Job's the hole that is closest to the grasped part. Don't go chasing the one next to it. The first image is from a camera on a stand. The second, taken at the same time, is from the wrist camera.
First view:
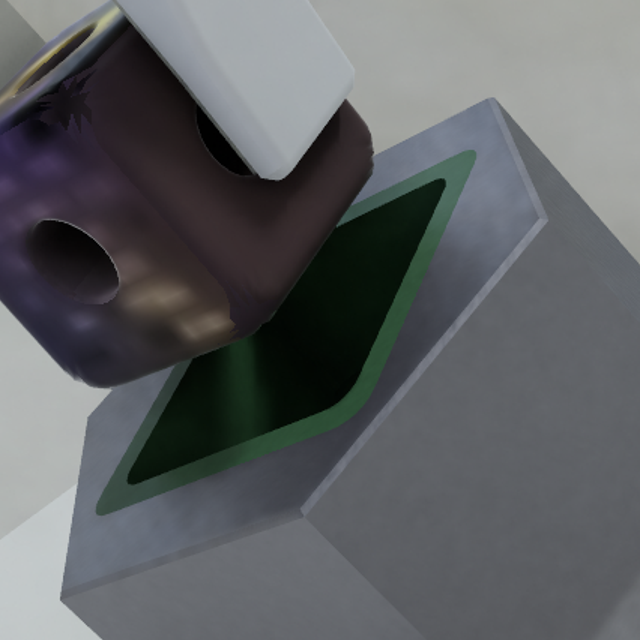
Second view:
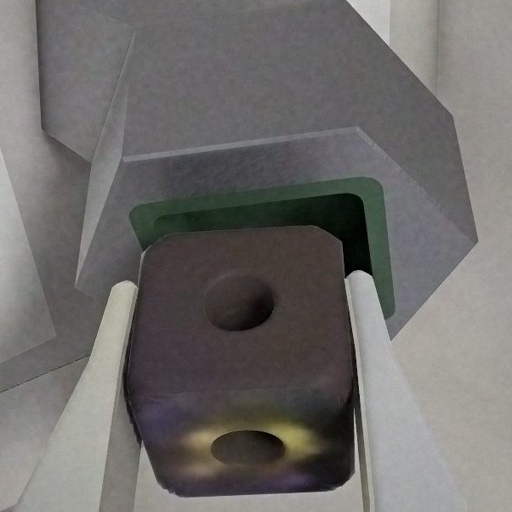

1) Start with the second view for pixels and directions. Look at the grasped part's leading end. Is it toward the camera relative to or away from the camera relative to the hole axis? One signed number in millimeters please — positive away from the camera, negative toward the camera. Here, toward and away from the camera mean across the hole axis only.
-3.3

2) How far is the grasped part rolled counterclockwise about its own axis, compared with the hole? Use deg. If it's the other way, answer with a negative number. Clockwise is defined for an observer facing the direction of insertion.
-5

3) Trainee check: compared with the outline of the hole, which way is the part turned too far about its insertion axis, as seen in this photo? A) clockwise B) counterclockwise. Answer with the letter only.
A

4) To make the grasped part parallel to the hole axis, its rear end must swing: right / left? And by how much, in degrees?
1° right

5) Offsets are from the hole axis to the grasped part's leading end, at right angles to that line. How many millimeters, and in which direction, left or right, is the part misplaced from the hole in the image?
4.2 mm, left

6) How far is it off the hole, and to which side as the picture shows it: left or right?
4.2 mm to the left

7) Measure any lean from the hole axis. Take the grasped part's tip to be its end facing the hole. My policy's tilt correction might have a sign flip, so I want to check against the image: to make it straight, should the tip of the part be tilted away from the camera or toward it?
The tip should be tilted toward the camera.

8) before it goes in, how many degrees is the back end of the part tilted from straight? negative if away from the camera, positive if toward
+4°

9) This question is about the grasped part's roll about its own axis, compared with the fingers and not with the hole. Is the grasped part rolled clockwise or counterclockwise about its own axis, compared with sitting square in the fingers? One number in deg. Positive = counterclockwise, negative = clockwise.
1
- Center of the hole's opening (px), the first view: (287, 329)
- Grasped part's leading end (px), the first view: (242, 278)
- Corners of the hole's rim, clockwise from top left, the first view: (241, 272), (452, 171), (347, 401), (118, 491)
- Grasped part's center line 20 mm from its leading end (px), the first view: (134, 153)
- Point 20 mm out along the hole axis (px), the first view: (173, 210)
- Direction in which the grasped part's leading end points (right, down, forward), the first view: [0.62, 0.76, 0.21]
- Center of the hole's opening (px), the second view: (271, 267)
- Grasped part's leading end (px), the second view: (249, 285)
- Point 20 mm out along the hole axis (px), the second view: (273, 357)
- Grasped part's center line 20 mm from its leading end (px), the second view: (248, 376)
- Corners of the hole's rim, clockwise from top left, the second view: (149, 216), (361, 190), (377, 312), (196, 331)
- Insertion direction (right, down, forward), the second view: [-0.02, -0.79, 0.62]
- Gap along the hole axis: 6.5 mm
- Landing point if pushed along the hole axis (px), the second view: (249, 257)
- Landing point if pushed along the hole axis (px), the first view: (278, 315)
